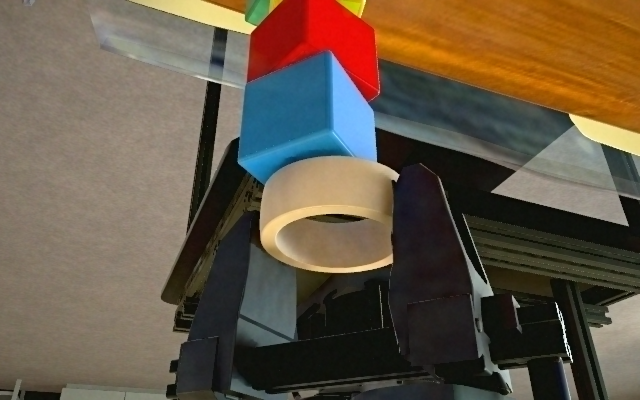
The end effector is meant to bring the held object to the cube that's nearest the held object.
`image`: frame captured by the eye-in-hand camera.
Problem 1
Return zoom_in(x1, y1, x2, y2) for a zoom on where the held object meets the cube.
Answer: zoom_in(90, 40, 450, 400)
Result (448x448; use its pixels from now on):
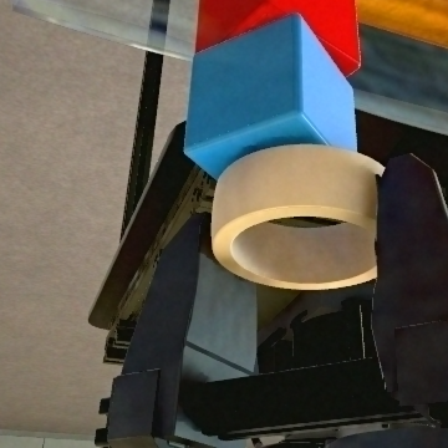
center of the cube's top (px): (274, 170)
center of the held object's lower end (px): (306, 194)
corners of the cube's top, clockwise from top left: (180, 154), (300, 112), (362, 185), (254, 215)
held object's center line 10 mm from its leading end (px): (306, 233)
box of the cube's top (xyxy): [180, 112, 362, 215]
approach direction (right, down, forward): [-0.01, -0.86, 0.51]
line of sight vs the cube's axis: 56.6 degrees
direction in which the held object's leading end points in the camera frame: [0.01, -0.86, 0.51]
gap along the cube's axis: 2.7 mm
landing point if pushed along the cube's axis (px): (306, 184)
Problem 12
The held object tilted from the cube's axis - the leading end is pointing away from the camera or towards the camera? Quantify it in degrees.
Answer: 0.4 degrees towards
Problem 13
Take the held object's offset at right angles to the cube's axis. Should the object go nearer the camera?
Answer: Yes
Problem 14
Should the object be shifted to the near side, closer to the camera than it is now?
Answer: Yes
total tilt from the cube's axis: 0.9 degrees
